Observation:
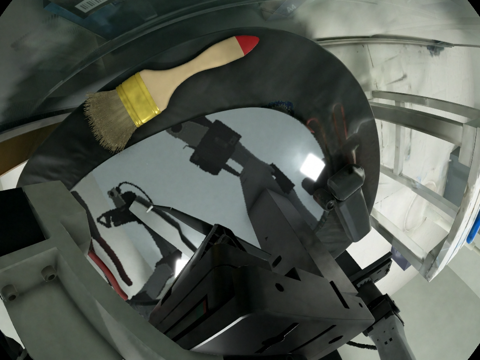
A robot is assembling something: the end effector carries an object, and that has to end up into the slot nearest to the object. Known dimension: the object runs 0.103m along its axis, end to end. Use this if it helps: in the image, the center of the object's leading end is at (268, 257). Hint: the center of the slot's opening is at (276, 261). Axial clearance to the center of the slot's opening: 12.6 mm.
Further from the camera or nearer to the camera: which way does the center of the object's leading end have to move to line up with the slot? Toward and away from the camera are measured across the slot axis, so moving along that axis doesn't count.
further
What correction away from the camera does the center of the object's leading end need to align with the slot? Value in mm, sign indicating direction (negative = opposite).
+4
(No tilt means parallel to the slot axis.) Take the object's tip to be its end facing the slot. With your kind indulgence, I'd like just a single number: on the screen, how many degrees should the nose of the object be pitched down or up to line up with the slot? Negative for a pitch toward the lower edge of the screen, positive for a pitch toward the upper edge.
+5°
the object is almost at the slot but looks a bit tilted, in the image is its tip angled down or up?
its tip is angled down.
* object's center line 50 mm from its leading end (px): (217, 234)
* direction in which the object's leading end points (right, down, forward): [0.80, 0.50, 0.33]
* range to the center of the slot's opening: 18.3 cm
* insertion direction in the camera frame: [0.84, 0.41, 0.35]
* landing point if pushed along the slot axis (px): (279, 260)
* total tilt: 5°
